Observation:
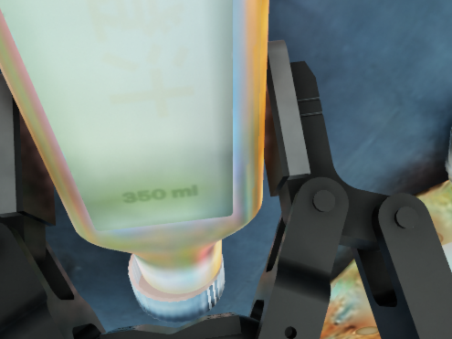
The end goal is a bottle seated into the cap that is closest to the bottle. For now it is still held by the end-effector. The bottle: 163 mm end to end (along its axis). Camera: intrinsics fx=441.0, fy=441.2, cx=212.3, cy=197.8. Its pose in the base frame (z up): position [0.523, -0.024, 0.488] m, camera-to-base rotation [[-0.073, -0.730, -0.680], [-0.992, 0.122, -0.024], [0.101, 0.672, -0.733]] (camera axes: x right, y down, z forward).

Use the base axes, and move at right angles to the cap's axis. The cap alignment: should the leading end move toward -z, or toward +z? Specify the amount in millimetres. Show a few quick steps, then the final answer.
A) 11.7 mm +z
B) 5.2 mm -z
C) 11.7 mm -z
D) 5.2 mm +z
Move to the right ≈ -2.4 mm, along [0.00, -0.99, -0.11]
Move away from the viewer ≈ 5.5 mm, along [0.00, 0.11, -0.99]
z: -2.4 × -0.11 + 5.5 × -0.99 = -5.2 mm
Final answer: B
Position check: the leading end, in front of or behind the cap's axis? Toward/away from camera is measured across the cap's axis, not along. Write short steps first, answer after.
Leading end at (180, 257), cap at (175, 261)
Gap along the axis ≈ 8.1 mm
Pushed straight in, it lands at (183, 270)
Its miss has a component of 10.3 px toward the viewer
Scale that way ≈ 1.86 px/mm
Offset = 10.3 / 1.86 = 5.5 mm
Final answer: in front
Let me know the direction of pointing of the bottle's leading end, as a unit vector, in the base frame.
[-1.00, 0.00, -0.08]
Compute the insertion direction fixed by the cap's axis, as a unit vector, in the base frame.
[-1.00, 0.00, 0.00]
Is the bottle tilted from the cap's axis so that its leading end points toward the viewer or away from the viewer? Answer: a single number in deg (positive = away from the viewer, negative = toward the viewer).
+4
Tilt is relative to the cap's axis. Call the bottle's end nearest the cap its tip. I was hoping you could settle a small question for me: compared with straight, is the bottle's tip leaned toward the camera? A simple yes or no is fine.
No
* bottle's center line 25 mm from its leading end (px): (172, 217)
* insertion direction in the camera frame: [0.07, 0.73, 0.68]
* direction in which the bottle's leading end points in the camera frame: [0.06, 0.68, 0.73]
